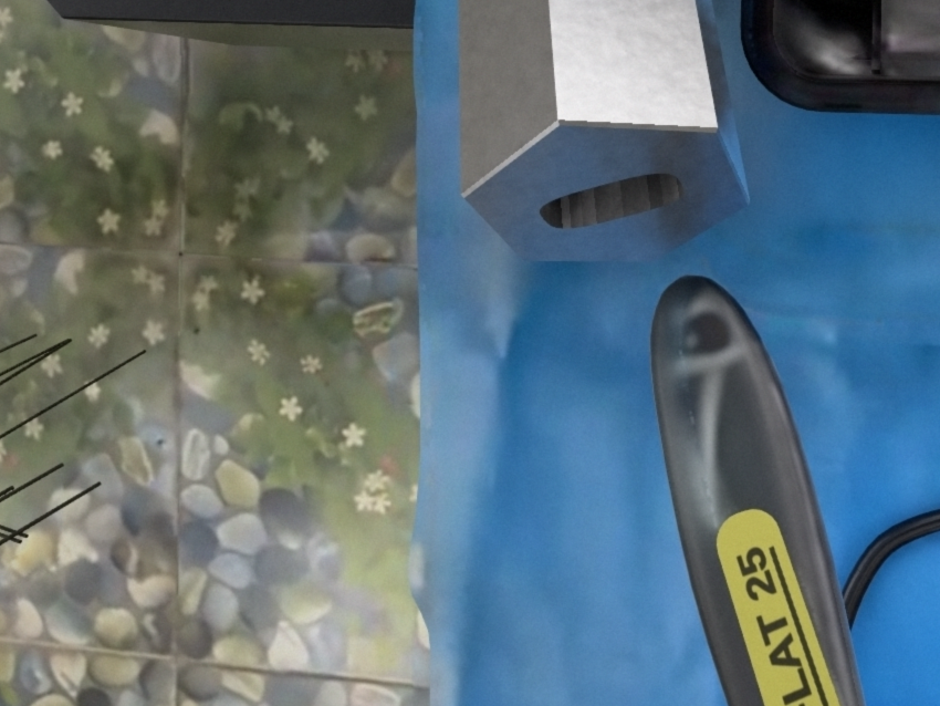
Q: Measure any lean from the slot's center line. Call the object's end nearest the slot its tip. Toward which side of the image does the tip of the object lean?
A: Left
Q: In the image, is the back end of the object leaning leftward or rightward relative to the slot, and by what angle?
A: Rightward, 6°
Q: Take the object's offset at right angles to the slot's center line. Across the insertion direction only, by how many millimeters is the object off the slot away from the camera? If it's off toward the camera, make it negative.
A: +21.2 mm
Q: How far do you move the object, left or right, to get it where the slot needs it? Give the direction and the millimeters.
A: 9.7 mm left
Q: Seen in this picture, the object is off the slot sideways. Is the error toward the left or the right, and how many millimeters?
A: Toward the right, 9.7 mm
